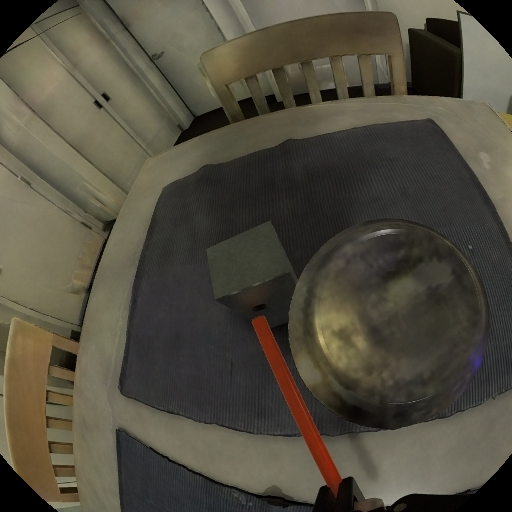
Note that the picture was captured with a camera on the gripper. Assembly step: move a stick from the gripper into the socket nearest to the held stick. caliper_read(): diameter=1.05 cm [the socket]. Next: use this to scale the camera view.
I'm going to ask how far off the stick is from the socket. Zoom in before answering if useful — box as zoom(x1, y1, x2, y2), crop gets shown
zoom(210, 280, 310, 380)
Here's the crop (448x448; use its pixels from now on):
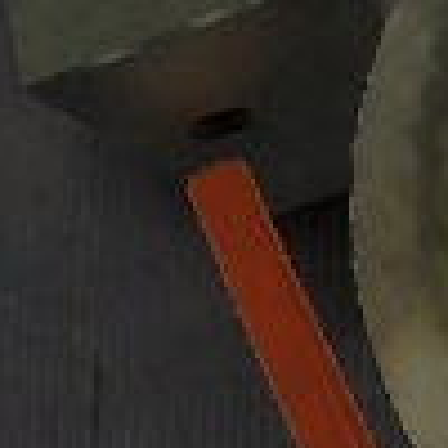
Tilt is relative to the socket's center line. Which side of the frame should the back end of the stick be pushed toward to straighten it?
Left
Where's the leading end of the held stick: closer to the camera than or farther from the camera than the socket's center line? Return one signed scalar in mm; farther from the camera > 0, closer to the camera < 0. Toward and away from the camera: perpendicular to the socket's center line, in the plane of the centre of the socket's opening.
0.3
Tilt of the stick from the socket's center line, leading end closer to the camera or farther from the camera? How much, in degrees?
Farther, 3.7°
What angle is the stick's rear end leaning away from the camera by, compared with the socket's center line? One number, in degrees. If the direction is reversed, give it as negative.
-3.7
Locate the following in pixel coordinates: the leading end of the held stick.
(215, 175)
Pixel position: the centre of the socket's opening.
(221, 124)
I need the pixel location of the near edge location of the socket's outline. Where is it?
(217, 111)
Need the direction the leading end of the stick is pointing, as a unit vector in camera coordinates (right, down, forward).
[-0.37, -0.74, 0.57]
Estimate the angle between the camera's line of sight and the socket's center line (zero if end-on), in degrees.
71.2°
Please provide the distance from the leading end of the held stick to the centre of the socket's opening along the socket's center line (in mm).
6.4 mm
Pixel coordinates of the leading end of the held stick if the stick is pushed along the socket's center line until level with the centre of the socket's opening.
(202, 130)
